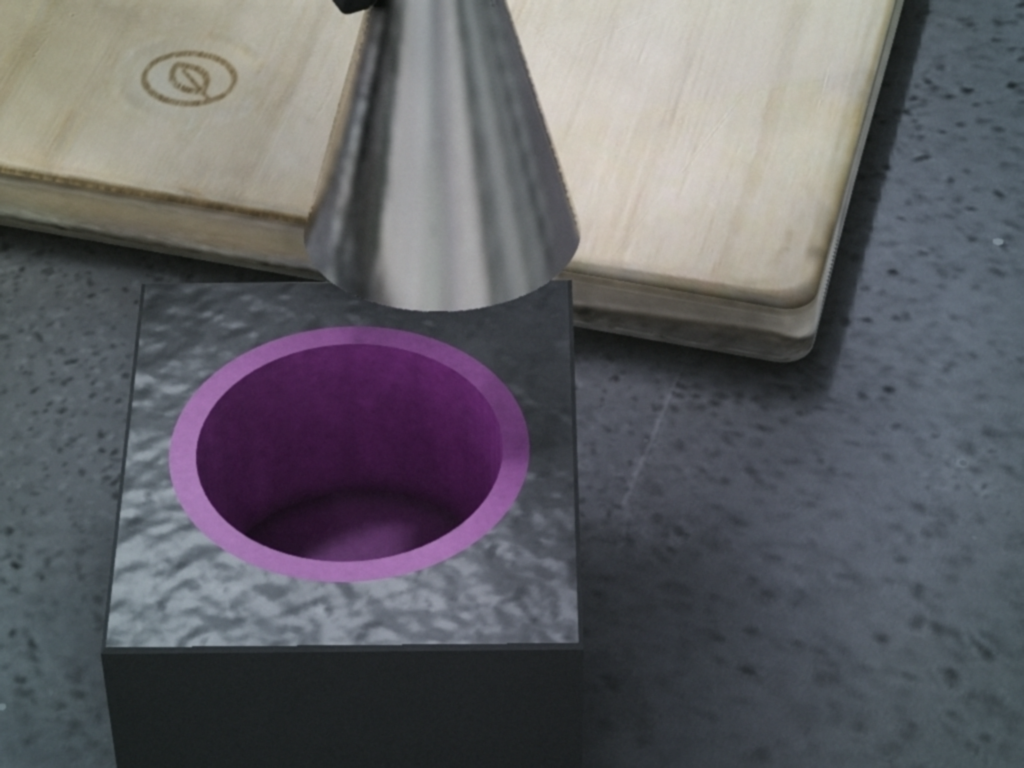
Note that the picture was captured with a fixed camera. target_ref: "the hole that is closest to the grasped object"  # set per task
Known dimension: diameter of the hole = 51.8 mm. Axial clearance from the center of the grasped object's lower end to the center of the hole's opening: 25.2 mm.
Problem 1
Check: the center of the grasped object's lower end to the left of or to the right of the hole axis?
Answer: Right

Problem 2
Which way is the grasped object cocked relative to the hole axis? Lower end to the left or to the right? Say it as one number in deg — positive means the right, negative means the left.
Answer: 0

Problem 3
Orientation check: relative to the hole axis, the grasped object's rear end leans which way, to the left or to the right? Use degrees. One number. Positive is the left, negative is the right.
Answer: 0

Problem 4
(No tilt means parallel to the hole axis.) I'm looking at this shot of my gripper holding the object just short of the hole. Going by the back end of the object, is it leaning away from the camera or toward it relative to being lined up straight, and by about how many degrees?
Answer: Away from the camera, 7°

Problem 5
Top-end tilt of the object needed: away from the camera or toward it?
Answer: The top end needs tilting 7° toward the camera.

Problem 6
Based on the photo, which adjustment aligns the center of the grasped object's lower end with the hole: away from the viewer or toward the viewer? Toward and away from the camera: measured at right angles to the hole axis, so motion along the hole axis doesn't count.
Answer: Toward

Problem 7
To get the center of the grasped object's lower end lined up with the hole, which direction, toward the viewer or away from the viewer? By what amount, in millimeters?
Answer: Toward, 25.7 mm

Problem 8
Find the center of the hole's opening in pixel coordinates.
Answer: (349, 449)

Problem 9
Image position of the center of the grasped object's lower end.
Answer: (442, 232)

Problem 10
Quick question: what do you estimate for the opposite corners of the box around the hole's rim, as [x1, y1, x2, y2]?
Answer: [195, 343, 503, 561]

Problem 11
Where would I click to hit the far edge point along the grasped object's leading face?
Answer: (437, 157)

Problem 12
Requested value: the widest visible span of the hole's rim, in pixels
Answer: 307 px

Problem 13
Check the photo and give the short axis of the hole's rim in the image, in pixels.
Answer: 216 px

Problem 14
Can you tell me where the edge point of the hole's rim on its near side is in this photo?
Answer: (352, 561)

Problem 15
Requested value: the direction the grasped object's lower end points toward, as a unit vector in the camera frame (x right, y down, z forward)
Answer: [0.01, 0.80, 0.60]

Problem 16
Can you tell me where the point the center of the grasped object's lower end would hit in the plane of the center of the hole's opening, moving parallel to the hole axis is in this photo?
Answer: (445, 340)

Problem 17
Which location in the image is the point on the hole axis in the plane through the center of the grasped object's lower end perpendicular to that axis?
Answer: (343, 340)

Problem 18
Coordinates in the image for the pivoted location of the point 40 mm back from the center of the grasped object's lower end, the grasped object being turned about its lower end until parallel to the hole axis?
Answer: (437, 45)
